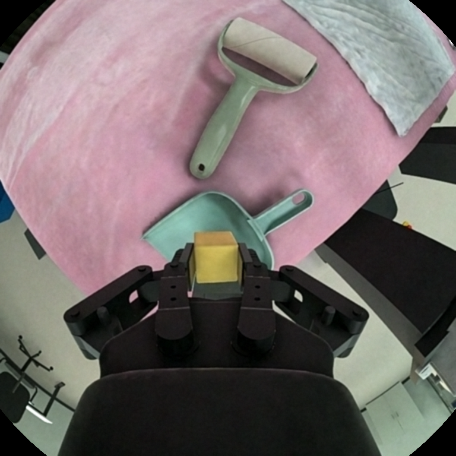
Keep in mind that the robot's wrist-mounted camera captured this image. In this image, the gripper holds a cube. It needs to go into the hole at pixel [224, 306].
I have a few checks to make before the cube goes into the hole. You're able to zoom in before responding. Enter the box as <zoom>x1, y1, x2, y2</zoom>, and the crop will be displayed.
<zoom>140, 200, 270, 330</zoom>
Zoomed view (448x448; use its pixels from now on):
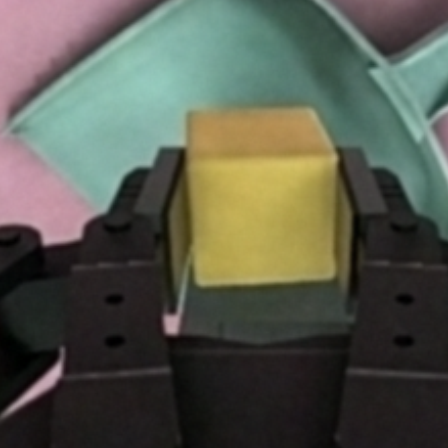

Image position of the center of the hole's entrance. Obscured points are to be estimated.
[289, 364]

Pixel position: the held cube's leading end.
[259, 249]

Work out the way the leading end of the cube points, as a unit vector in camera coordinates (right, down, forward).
[-0.02, 0.95, 0.30]

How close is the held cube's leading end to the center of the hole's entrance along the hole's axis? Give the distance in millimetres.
19.2 mm

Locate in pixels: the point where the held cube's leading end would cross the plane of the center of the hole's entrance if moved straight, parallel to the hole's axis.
[259, 313]

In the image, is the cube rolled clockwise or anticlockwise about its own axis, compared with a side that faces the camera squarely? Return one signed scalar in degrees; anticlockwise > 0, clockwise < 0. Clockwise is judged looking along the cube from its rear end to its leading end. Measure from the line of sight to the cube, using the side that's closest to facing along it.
5

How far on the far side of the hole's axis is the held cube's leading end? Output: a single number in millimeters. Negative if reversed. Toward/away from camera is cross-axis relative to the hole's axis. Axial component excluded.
21.0

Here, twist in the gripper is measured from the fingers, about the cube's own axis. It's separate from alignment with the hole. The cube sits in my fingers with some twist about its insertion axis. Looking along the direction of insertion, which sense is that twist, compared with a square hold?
Counterclockwise

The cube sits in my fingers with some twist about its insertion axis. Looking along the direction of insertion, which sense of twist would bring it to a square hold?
Clockwise

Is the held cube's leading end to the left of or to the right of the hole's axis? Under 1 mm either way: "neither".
left

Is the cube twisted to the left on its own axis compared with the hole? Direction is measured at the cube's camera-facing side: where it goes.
no

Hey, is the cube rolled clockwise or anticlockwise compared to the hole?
anticlockwise

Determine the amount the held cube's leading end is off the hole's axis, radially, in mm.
22.3

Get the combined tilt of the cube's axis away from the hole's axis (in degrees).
1
